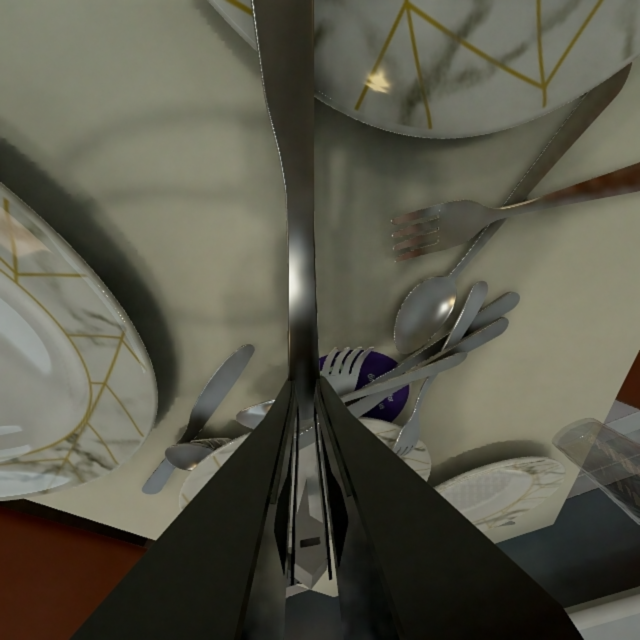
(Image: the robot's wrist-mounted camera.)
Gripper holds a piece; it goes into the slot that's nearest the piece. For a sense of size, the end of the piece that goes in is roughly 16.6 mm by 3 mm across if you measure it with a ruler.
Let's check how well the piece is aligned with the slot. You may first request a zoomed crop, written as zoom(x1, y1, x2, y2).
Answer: zoom(90, 320, 390, 620)
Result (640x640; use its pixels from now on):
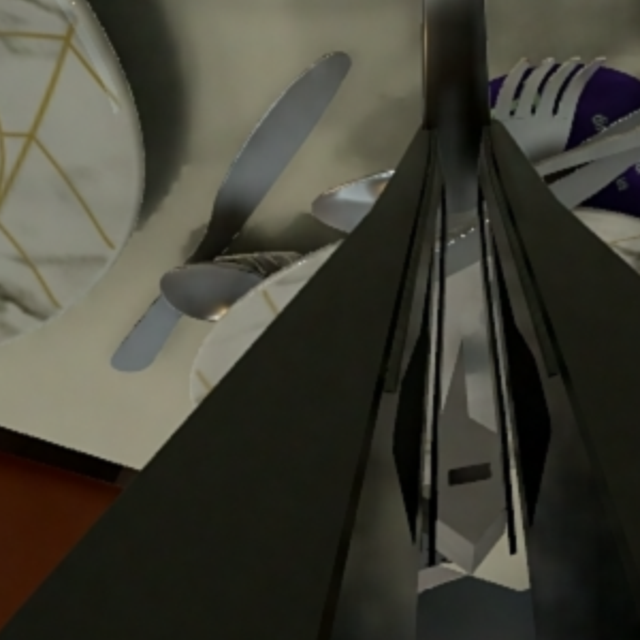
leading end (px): [459, 208]
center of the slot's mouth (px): [469, 474]
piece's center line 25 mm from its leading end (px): [456, 126]
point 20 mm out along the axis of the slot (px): [471, 454]
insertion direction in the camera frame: [-0.04, 0.90, 0.44]
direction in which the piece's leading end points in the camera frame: [0.00, 0.94, 0.35]
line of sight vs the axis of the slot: 14°
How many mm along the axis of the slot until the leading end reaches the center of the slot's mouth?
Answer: Hard to tell from nearly end-on: about 148 to 174 mm. A side view would help.
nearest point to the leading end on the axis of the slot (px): [484, 229]
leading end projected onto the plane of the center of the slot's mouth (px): [455, 454]
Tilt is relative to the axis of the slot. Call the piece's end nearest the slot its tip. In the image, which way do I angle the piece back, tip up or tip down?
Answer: Tip up
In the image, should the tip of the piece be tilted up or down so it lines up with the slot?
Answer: up
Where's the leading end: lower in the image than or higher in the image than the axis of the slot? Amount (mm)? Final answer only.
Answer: 5.3 mm higher
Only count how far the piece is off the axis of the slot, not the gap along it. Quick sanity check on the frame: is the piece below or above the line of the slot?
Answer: Above
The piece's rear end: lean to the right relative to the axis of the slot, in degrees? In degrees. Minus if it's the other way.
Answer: -3
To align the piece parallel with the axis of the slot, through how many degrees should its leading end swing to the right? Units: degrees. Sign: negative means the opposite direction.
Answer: -3
